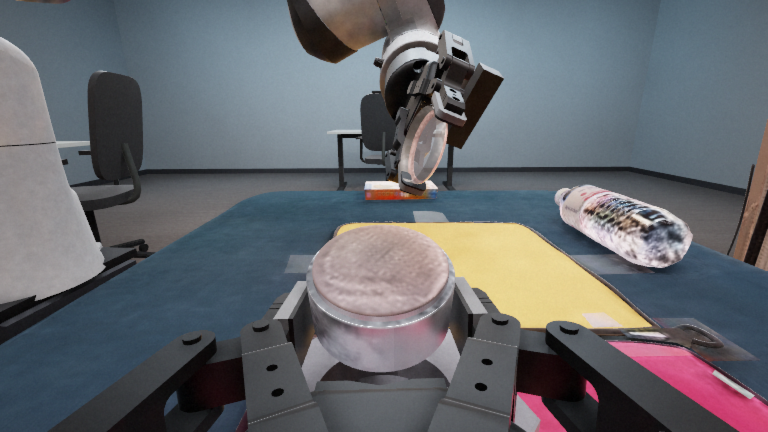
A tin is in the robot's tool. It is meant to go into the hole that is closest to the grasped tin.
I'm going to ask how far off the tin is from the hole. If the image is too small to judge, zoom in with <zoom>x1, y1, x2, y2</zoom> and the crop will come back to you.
<zoom>270, 142, 560, 432</zoom>
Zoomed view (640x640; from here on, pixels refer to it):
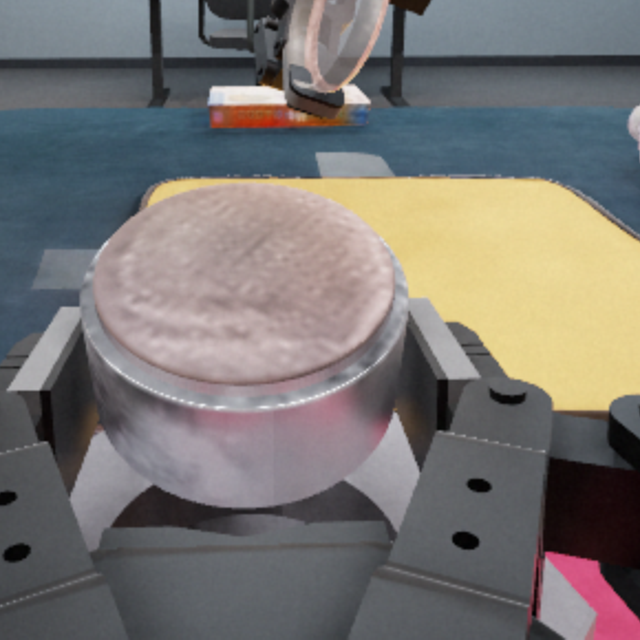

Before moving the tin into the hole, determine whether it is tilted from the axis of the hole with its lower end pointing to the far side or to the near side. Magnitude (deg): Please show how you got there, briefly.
If it were straight, the tin would be seen about 59° from end-on
It's seen about 42° from end-on
Its rear end leans 59 - 42 = 17° to the near side, so its lower end points to the far side
Answer: 17° to the far side

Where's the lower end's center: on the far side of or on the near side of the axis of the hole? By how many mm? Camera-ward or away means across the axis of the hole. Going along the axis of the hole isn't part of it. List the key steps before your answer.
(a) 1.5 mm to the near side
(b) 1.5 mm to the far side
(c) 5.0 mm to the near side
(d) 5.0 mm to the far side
Lower end at (246, 374), hole at (251, 556)
Gap along the axis ≈ 39.1 mm
Pushed straight in, it lands at (247, 538)
Its miss has a component of 18.4 px to the far side
Scale that way ≈ 3.68 px/mm
Offset = 18.4 / 3.68 = 5.0 mm
Answer: d
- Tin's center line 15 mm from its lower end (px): (245, 318)
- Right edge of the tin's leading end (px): (394, 372)
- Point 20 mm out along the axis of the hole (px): (250, 473)
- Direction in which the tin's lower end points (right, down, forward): [0.01, 0.84, 0.54]
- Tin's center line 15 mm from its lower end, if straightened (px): (245, 304)
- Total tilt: 17°
